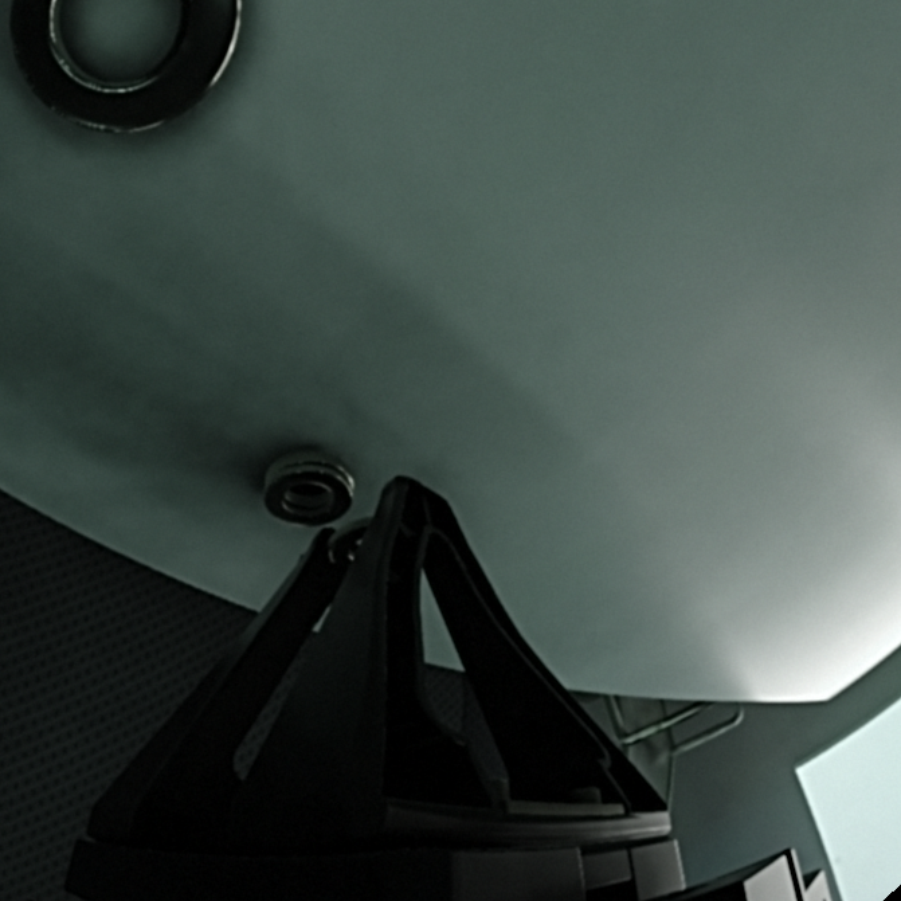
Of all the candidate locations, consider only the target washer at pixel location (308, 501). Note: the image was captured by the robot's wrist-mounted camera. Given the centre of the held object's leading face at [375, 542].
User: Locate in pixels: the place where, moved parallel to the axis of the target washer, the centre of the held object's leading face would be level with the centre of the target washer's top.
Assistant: [369, 493]
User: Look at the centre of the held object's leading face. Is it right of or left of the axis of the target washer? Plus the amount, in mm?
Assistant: 13 mm right
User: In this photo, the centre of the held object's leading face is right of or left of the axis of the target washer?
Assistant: Right
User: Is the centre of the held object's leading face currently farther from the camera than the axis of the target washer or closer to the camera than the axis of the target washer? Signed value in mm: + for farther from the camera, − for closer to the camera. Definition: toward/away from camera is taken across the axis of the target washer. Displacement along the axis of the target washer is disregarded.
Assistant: -1
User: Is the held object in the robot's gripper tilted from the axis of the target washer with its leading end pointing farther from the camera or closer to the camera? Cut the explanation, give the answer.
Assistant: Closer
